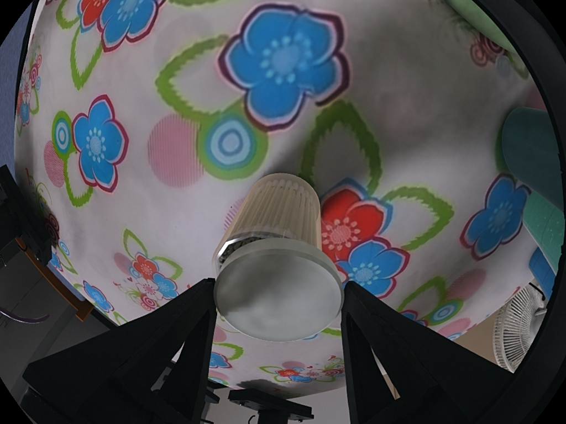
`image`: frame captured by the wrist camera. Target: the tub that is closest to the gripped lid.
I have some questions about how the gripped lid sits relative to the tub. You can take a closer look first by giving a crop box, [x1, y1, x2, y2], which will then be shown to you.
[170, 200, 390, 420]
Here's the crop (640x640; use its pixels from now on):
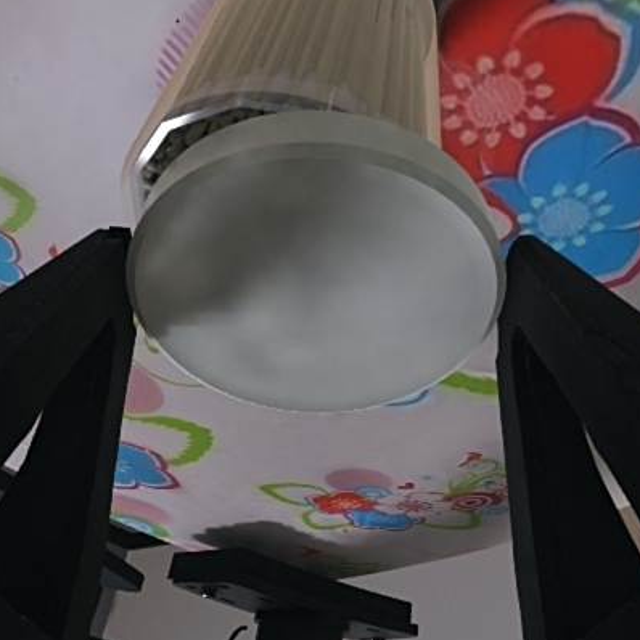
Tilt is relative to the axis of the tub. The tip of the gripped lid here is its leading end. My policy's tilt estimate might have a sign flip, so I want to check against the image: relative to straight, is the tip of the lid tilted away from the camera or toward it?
The tip is tilted away from the camera.
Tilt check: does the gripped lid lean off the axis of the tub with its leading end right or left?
Left
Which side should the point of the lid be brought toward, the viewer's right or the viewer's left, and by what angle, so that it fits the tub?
The viewer's right, 6°
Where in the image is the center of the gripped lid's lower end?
(317, 266)
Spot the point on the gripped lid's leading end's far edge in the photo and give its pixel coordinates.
(292, 376)
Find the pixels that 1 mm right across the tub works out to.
6.2
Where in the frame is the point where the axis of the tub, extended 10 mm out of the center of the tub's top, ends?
(265, 274)
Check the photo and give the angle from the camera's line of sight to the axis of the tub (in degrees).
47
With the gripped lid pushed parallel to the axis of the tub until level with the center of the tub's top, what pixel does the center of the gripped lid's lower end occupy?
(322, 235)
